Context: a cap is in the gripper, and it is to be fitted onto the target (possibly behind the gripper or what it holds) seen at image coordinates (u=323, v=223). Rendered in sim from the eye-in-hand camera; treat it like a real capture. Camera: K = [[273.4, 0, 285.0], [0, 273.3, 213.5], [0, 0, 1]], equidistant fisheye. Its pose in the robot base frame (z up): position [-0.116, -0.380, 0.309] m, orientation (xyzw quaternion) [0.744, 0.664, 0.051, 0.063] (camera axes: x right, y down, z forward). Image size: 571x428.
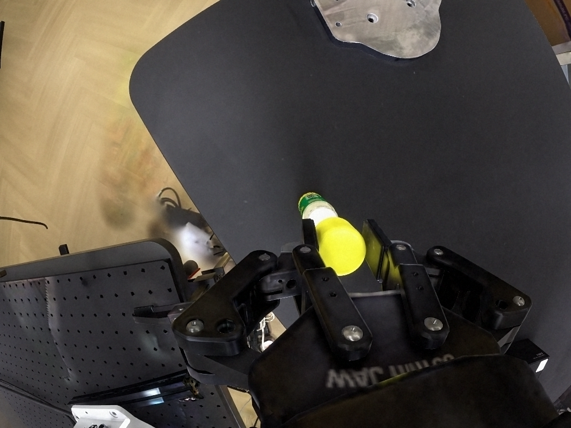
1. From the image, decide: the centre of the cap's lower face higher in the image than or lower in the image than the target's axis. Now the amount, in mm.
5.1 mm lower

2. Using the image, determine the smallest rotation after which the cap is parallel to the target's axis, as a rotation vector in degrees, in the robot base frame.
[0, -1, 0]

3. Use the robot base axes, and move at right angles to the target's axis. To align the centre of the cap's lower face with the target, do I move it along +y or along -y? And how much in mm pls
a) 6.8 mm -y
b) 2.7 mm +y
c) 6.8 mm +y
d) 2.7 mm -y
d

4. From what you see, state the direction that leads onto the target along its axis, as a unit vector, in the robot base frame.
[0.00, 0.00, -1.00]

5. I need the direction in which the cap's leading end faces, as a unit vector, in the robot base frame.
[-0.01, 0.00, -1.00]
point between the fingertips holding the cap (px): (337, 232)
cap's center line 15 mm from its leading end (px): (337, 245)
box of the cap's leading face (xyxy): [311, 217, 355, 260]
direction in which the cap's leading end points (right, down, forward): [0.01, -0.17, 0.98]

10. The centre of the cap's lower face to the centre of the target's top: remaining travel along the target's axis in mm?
Unclear from nearly end-on: about 13 to 35 mm. A look from the side would help.
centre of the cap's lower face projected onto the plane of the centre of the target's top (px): (327, 229)
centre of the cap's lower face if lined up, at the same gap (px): (328, 231)
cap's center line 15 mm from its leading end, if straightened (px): (337, 245)
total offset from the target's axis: 6.1 mm
